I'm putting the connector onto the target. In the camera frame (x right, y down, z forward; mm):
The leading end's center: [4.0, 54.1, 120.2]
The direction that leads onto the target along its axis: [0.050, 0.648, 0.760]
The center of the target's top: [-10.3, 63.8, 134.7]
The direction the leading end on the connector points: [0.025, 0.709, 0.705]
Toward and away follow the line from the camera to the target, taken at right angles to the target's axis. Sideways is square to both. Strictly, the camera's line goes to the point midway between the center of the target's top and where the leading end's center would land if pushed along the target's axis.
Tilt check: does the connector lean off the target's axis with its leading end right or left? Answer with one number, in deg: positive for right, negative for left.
-3
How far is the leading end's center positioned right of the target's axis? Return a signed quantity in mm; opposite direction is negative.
14.2
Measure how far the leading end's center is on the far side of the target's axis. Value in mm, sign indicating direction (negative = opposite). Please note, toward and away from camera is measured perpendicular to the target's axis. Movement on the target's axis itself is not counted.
-5.8
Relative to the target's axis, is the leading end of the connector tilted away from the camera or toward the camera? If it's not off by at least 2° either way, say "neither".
toward
